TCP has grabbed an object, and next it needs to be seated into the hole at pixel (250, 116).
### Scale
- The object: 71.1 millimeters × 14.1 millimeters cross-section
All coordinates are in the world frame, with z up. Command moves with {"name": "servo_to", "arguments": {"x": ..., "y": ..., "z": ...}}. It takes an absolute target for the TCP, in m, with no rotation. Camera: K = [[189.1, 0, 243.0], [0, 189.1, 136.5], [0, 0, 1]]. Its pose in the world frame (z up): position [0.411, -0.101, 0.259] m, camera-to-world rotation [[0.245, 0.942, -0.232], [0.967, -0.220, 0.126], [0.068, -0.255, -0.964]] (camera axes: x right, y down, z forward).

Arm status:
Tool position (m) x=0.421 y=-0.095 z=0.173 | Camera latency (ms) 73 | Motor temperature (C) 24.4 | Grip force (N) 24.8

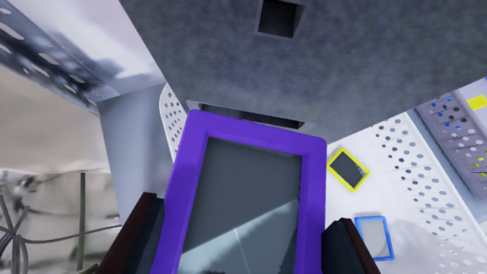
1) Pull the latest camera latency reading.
73 ms
